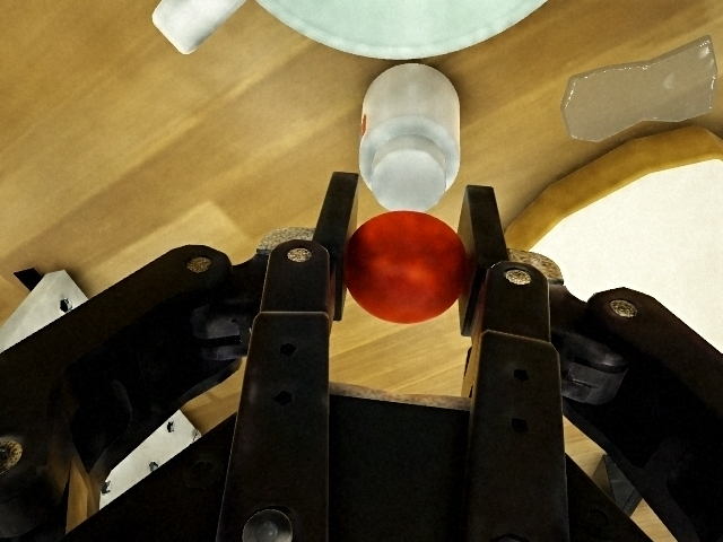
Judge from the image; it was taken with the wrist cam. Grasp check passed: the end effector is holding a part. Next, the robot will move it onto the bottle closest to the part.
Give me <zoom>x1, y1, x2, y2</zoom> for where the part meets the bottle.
<zoom>260, 80, 510, 330</zoom>
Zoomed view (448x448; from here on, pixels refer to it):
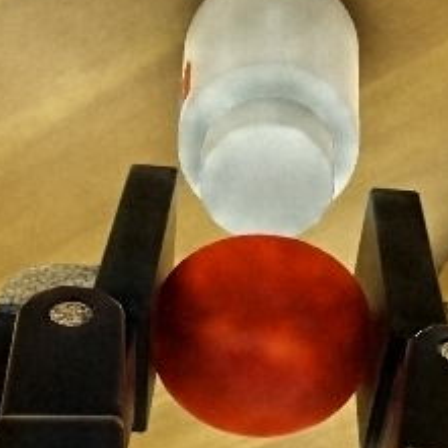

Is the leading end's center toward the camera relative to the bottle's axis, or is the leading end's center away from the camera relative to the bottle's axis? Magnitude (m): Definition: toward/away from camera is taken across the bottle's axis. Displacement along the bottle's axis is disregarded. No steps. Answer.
0.003 m away
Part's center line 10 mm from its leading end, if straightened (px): (258, 374)

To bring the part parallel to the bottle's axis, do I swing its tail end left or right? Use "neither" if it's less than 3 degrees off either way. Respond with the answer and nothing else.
neither
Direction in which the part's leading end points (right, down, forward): [0.10, -0.61, 0.79]
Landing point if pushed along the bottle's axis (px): (264, 201)

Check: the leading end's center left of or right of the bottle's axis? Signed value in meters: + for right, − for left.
0.000
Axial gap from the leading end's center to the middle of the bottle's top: 0.032 m
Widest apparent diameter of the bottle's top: 139 px
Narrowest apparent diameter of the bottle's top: 119 px

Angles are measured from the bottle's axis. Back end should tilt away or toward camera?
away

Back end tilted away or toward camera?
toward
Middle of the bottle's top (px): (266, 187)
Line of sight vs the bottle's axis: 31 degrees
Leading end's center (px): (260, 325)
